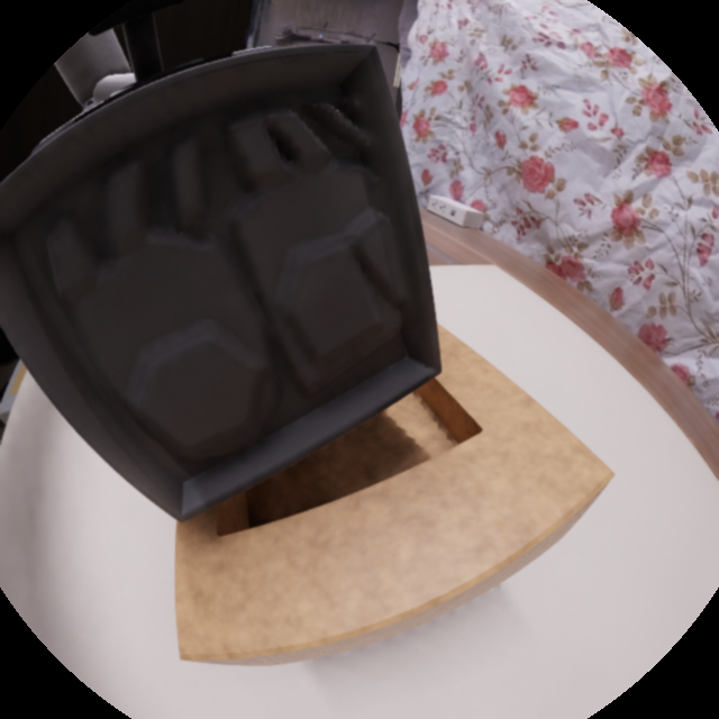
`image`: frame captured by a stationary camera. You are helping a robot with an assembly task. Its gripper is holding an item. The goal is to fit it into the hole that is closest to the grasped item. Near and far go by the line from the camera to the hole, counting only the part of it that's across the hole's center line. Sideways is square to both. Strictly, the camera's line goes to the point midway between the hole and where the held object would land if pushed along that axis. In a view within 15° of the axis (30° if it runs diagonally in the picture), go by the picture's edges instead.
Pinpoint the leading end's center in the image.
[271, 376]
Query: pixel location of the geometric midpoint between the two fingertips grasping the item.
[210, 247]
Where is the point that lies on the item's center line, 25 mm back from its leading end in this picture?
[222, 278]
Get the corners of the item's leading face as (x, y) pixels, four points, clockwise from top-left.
[178, 376], [326, 297], [443, 373], [181, 525]
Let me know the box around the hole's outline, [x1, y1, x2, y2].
[217, 320, 484, 537]
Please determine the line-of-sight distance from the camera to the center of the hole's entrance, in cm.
7.5 cm
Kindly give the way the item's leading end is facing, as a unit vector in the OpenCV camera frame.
[0.24, 0.78, 0.58]
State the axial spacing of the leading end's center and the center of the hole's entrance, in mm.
12
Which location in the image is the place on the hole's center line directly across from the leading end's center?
[301, 363]
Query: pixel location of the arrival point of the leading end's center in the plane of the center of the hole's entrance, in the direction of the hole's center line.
[290, 413]
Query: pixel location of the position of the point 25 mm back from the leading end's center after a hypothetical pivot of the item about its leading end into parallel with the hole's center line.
[226, 275]
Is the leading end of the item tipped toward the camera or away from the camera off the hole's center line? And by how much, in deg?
0.8 deg away
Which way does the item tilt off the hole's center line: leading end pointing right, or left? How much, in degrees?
1.9 deg right
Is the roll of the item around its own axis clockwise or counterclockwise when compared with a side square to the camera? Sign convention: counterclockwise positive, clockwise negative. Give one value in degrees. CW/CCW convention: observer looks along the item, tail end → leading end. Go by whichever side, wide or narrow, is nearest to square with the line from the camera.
-0.8
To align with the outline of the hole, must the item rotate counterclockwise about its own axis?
no
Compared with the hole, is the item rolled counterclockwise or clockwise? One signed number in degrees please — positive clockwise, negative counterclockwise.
-10.5
